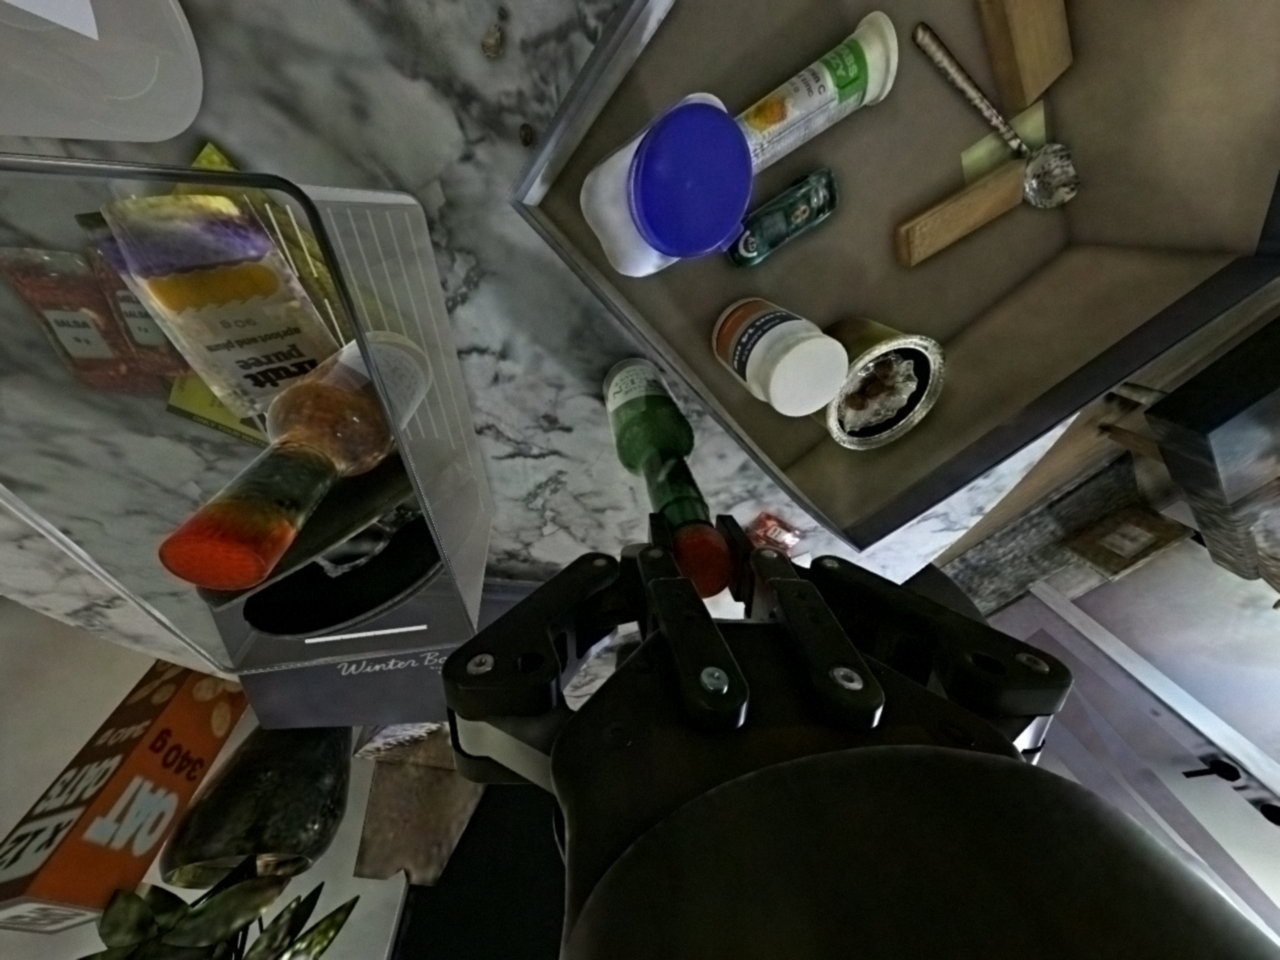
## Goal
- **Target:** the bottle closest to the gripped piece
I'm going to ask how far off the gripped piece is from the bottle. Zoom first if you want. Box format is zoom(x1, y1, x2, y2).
zoom(650, 500, 770, 620)
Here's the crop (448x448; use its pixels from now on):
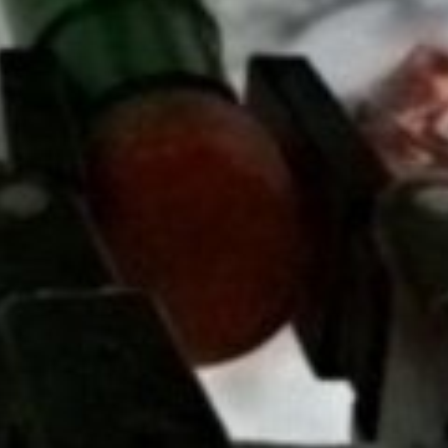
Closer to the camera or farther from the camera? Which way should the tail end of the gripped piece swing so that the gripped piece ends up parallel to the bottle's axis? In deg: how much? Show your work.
If it were straight, the gripped piece would be seen about 50° from end-on
It's seen about 31° from end-on
Its tail end leans 50 - 31 = 19° closer to the camera, so its leading end points farther from the camera
Answer: Farther, 19 deg
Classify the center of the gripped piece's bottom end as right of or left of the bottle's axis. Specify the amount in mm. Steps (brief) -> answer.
Leading end at [168, 193], bottle at [153, 144]
Gap along the axis ≈ 7.6 mm
Pushed straight on, it lands at [150, 145]
Its miss has a component of 2.3 px left
Scale that way ≈ 8.61 px/mm
Offset = 2.3 / 8.61 = 0.3 mm
Answer: Left, 0.3 mm
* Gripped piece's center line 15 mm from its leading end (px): [196, 265]
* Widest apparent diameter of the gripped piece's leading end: 231 px
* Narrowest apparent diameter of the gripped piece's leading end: 203 px
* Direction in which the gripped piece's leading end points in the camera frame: [-0.04, -0.30, 0.95]
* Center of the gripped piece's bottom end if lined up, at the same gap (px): [171, 192]
